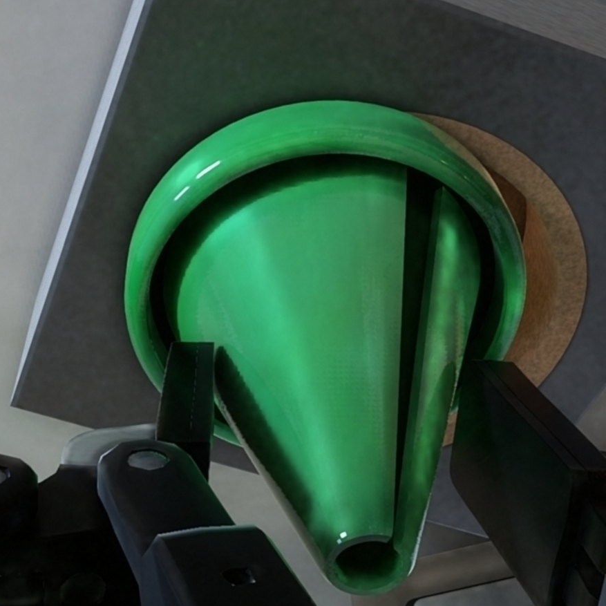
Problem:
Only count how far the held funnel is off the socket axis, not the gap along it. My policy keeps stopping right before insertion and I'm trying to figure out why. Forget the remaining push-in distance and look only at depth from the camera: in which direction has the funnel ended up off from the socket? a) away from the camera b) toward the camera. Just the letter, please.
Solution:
b
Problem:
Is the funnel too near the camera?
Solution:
Yes
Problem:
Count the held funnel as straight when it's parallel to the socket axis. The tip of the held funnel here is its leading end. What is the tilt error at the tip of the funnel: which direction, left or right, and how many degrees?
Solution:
Left, 2°
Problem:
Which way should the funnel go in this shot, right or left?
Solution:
It should go right.
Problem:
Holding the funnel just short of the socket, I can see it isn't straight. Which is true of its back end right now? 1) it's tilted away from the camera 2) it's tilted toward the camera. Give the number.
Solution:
2
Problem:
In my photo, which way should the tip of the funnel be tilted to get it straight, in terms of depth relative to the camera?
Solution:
Toward the camera
